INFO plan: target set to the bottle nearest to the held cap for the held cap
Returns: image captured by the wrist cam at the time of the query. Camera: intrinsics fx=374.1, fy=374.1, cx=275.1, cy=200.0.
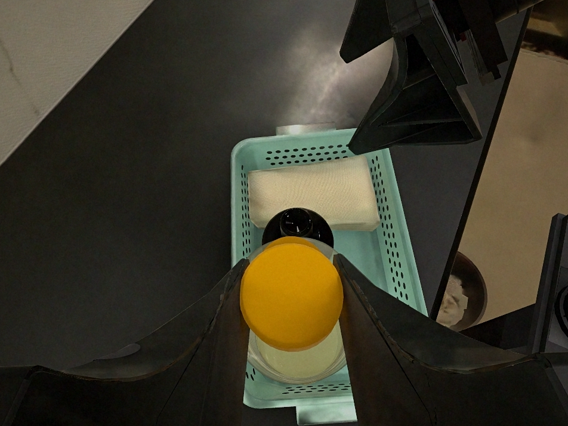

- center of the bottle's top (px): [290, 266]
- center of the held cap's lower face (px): [292, 301]
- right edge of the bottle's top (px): [324, 265]
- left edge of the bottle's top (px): [257, 267]
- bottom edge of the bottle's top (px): [291, 300]
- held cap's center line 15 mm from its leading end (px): [290, 291]
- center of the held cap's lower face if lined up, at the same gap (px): [288, 252]
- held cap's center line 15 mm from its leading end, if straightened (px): [290, 291]
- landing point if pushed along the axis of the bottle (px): [293, 310]
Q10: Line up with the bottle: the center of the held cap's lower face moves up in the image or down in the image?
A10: up
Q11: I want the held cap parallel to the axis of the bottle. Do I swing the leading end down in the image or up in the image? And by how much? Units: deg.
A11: down, 1°
